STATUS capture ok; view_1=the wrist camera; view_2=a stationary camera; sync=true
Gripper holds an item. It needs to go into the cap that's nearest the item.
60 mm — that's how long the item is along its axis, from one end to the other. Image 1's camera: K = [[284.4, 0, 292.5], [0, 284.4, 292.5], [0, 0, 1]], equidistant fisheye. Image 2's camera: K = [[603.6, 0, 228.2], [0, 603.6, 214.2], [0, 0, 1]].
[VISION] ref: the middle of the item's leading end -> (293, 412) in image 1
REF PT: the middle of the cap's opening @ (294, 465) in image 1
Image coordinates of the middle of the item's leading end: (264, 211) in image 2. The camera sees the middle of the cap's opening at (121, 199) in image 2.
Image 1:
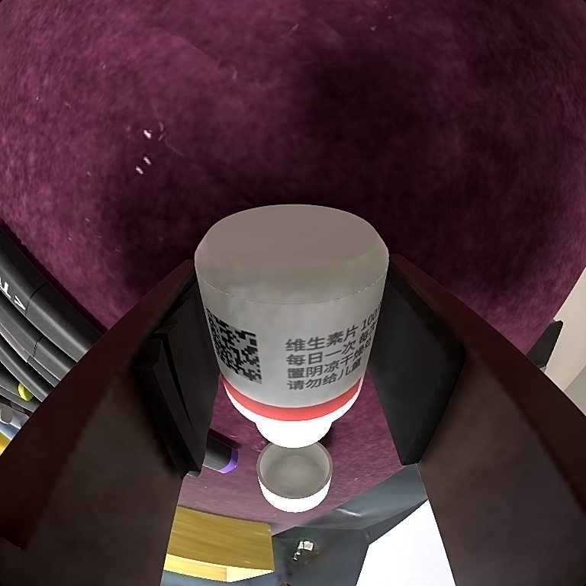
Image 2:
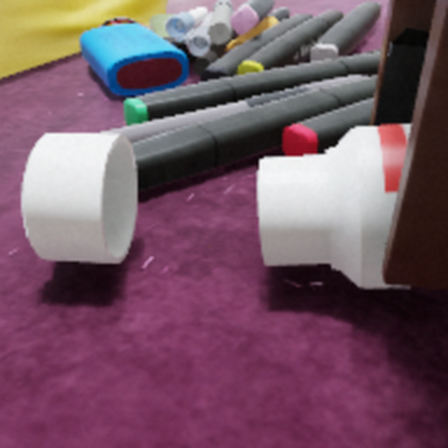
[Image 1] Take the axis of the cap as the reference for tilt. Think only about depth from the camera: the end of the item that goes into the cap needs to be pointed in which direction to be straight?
Toward the camera
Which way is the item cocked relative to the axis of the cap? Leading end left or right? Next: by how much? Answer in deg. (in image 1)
0 degrees
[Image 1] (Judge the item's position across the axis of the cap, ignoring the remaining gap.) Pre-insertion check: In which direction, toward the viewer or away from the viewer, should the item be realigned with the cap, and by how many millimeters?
Toward the viewer, 1.7 mm
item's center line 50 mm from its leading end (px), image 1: (291, 274)
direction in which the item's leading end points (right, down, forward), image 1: [0.01, 0.83, 0.56]
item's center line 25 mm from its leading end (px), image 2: (374, 207)
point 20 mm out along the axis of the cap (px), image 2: (204, 202)
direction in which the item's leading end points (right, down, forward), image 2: [-0.99, 0.04, 0.15]
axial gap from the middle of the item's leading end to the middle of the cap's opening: 33.9 mm
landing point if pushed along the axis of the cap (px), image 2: (121, 205)
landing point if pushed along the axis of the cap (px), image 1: (294, 461)
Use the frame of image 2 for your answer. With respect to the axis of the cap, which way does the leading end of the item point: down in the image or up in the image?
down
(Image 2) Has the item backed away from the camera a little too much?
Yes
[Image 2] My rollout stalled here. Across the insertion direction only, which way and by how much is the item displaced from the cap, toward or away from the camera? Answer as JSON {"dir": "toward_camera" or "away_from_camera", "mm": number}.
{"dir": "away_from_camera", "mm": 0.7}
